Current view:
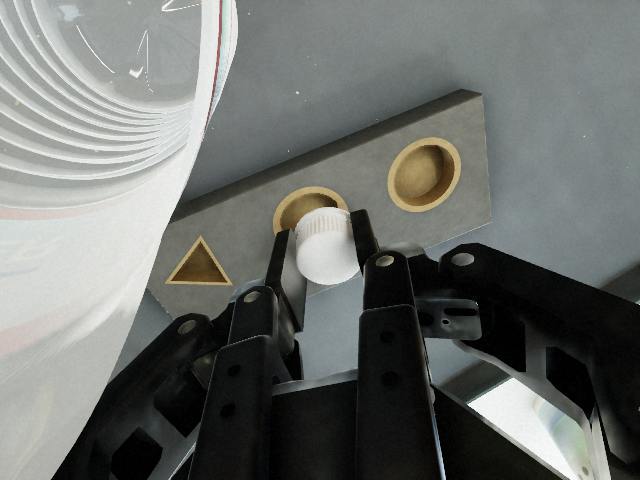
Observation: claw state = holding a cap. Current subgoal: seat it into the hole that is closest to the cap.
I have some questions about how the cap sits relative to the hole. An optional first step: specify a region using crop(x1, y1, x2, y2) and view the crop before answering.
crop(230, 140, 390, 300)
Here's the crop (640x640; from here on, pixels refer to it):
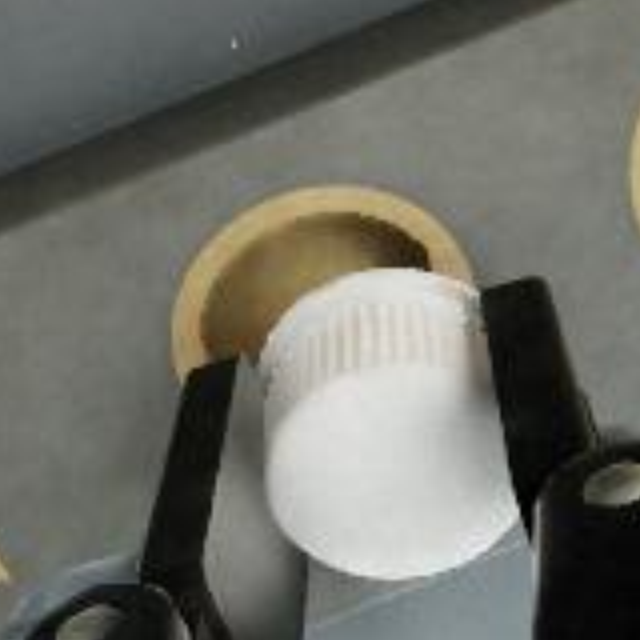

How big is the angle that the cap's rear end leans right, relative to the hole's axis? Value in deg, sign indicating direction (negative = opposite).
-11

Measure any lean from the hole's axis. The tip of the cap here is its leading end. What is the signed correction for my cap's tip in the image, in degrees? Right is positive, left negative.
-11°
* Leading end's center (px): (390, 381)
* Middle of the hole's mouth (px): (327, 332)
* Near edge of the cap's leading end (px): (346, 273)
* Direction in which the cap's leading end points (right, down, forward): [-0.03, -0.59, 0.81]
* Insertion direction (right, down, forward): [-0.19, -0.50, 0.85]
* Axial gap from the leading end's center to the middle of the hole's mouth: 21 mm
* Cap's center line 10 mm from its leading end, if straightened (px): (412, 432)
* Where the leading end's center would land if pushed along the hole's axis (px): (352, 294)
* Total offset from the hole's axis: 5 mm
